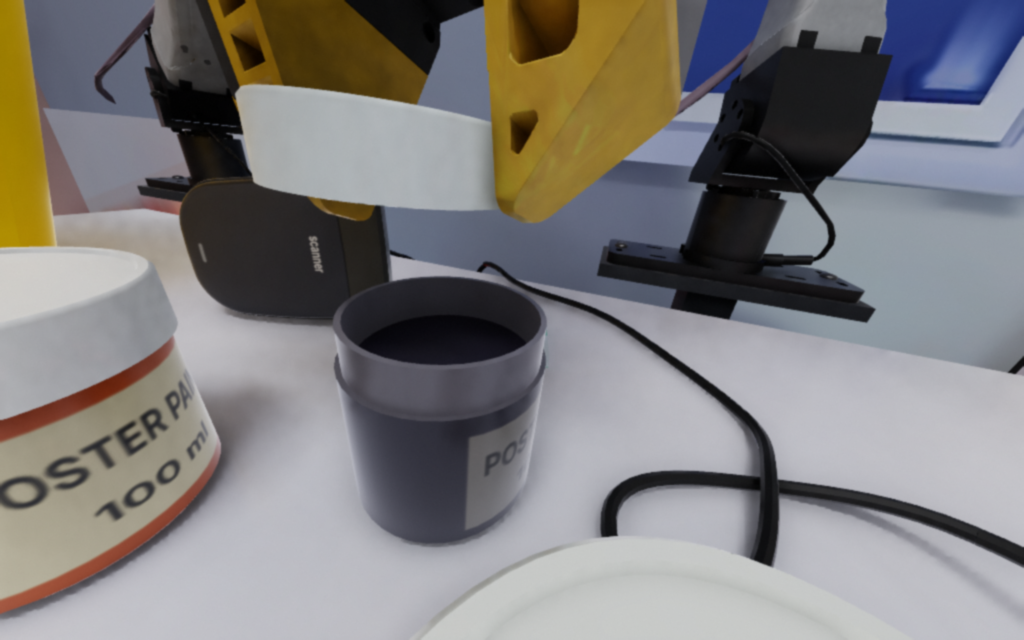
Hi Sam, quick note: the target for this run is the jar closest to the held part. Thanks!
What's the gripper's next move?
Move the held part 9.9 mm right and 14.0 mm towards the camera. Then push it straight on.

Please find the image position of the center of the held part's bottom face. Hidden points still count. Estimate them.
[399, 193]

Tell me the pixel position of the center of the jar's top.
[446, 309]

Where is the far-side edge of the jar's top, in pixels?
[440, 275]

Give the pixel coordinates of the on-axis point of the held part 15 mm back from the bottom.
[397, 119]

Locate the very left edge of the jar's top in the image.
[334, 312]

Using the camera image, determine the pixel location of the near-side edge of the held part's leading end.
[390, 208]

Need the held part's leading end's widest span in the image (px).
260 px

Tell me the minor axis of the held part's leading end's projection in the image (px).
25 px

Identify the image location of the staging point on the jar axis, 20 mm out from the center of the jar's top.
[446, 225]

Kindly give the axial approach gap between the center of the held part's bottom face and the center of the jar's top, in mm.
24.2 mm

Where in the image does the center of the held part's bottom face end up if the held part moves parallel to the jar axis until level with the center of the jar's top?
[405, 288]

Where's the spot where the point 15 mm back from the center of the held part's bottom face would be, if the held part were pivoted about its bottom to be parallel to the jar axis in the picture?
[395, 119]

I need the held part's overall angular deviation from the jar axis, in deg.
2°
